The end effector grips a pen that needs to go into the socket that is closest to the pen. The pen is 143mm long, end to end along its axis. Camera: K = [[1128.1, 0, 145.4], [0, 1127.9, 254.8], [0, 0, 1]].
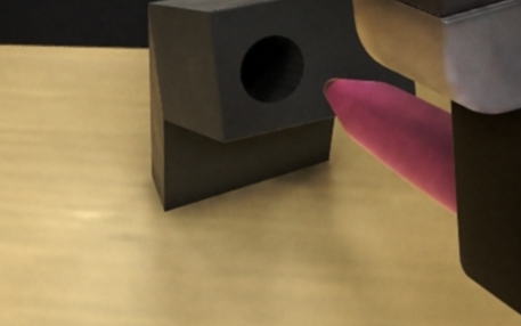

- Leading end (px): (330, 86)
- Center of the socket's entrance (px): (272, 69)
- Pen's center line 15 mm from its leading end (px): (378, 116)
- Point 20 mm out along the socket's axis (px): (332, 83)
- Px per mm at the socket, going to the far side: 5.1
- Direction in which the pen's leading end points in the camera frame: [-0.32, -0.41, 0.86]
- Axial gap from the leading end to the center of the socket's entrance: 20 mm
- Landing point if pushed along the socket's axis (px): (270, 72)
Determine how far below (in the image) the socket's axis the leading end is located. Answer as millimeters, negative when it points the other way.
1
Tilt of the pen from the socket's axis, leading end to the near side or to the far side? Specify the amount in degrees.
0°
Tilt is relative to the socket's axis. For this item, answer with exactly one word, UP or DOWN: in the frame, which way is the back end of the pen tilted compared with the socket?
DOWN
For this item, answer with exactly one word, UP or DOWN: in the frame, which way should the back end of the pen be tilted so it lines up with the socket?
UP
